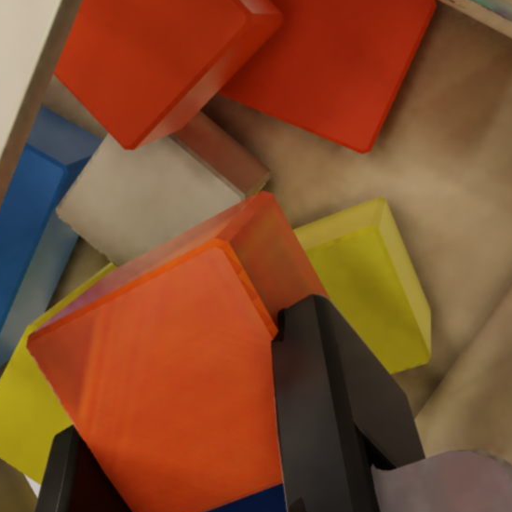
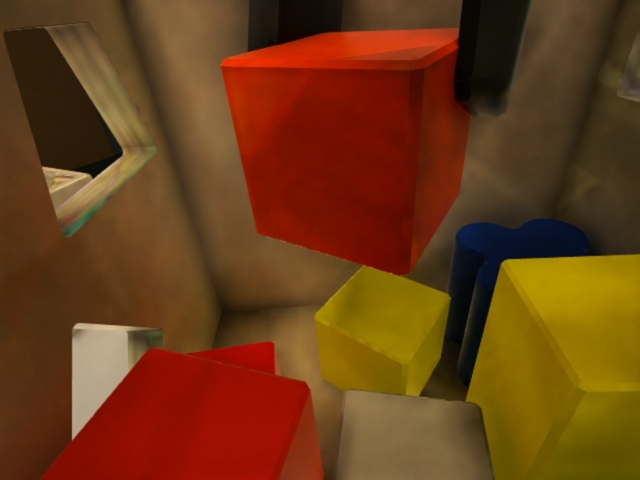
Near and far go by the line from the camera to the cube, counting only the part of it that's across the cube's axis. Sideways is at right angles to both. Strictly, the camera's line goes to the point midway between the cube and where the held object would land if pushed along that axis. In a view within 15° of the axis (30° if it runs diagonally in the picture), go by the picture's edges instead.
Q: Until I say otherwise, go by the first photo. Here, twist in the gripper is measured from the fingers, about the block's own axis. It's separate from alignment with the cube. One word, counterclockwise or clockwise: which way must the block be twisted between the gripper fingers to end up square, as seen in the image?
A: counterclockwise

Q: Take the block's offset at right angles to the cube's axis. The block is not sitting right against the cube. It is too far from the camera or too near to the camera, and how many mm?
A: Too near to the camera, by 8.8 mm.

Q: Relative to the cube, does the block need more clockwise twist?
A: Yes.

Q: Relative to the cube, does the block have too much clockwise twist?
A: No.

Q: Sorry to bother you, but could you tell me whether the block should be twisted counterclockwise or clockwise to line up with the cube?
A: Clockwise

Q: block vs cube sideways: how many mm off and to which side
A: 15.1 mm, left

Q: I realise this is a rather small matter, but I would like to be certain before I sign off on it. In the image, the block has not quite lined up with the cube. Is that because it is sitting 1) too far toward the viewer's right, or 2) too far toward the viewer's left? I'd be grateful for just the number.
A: 2
